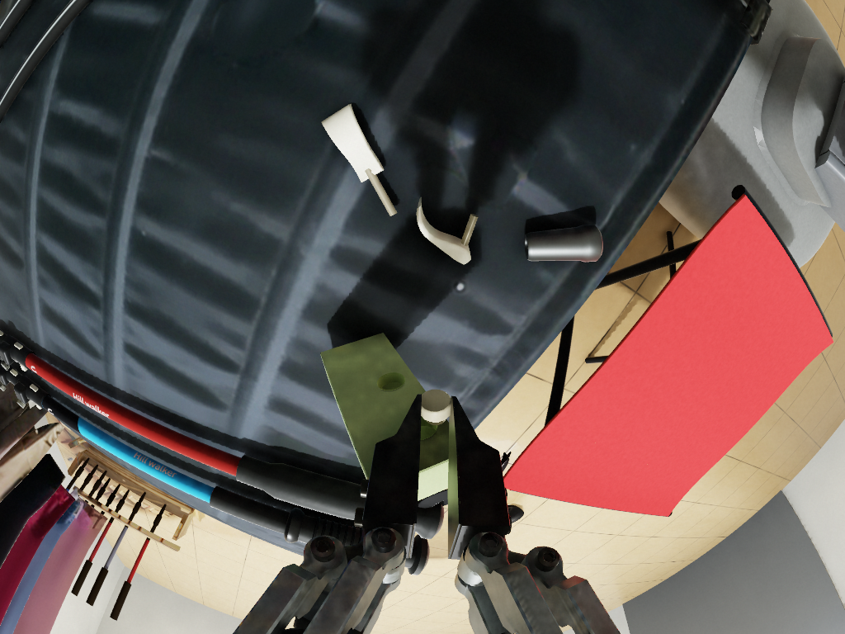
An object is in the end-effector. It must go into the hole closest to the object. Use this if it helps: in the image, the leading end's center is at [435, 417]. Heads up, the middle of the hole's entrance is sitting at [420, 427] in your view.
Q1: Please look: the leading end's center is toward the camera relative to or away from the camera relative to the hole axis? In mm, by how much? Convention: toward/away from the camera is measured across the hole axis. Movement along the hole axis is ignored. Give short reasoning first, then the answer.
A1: Leading end at [435, 417], hole at [420, 427]
Gap along the axis ≈ 5.6 mm
Pushed straight in, it lands at [437, 427]
Its miss has a component of 2.2 px toward the camera
Scale that way ≈ 1.81 px/mm
Offset = 2.2 / 1.81 = 1.2 mm
So: toward, 1.2 mm

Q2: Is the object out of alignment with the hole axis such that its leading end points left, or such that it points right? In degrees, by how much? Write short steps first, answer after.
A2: Leading end at [435, 417]
10 mm back along its center line: [435, 400]
If it were straight, that would be at [433, 397]
The difference has a component of 1.2 px right
At about 2.78 px/mm, that's 1.2 / 2.78 = 0.4 mm
Its rear end leans asin(0.4 / 10) = 2° that way, so its leading end points left
So: left, 2°

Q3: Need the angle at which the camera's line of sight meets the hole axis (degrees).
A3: 45°

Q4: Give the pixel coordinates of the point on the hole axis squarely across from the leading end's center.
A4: [418, 417]
